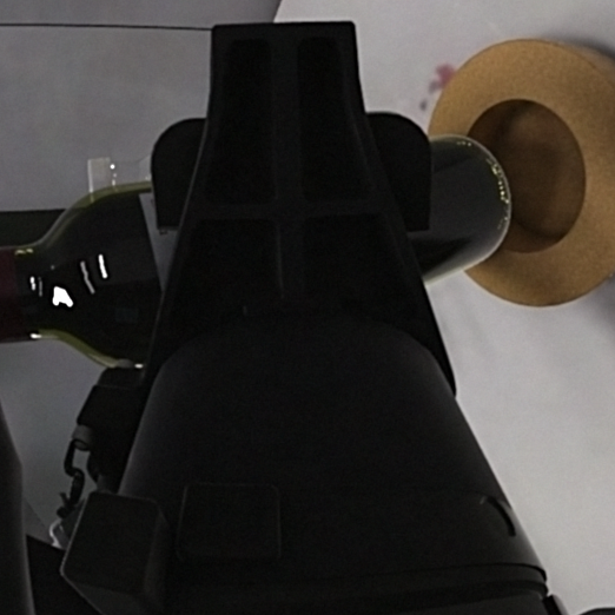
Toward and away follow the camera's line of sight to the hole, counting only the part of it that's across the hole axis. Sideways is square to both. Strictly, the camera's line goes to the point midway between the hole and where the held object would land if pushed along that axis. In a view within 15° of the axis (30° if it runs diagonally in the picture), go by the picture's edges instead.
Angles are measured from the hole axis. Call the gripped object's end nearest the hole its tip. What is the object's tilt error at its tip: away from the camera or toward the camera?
The tip is off by 2° toward the camera.
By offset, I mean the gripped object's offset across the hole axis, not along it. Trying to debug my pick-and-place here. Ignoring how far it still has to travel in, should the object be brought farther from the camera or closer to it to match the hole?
Closer
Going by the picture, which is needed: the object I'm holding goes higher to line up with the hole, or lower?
higher
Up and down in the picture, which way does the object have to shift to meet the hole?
Up
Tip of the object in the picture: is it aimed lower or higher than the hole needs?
higher
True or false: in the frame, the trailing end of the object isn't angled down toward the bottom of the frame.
False
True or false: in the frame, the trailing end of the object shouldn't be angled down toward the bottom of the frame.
True
